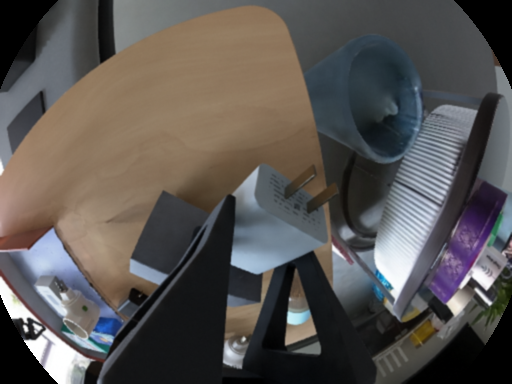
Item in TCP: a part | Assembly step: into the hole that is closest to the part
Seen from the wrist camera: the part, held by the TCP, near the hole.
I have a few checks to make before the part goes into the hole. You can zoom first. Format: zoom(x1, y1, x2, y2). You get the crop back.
zoom(150, 100, 360, 310)
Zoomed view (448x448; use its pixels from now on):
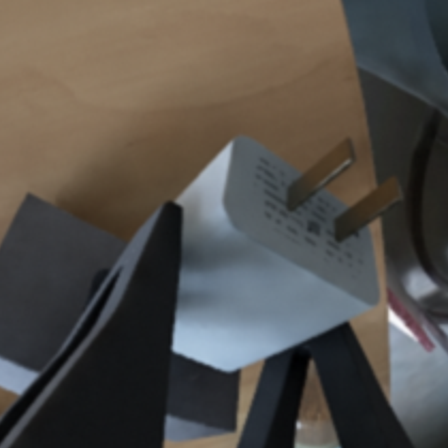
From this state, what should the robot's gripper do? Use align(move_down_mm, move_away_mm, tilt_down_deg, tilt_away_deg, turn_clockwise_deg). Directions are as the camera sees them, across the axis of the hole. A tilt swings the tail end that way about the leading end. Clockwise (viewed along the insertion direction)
align(-2.2, -0.5, 0, 0, -3)
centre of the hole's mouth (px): x=148, y=325
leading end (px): x=182, y=311
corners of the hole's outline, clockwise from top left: x=98, y=264, x=208, y=311, x=199, y=383, x=74, y=340
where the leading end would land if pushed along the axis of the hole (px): x=153, y=330
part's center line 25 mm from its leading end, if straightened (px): x=239, y=273
